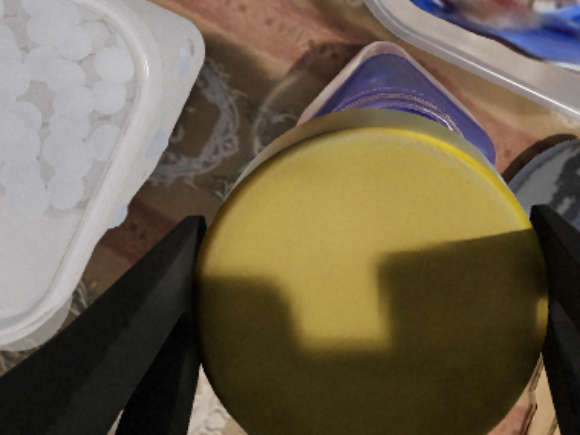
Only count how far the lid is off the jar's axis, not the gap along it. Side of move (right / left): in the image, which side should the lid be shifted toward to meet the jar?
Right
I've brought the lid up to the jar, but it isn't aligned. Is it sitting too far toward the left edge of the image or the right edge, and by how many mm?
The left edge, 6 mm
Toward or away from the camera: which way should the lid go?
Away from the camera
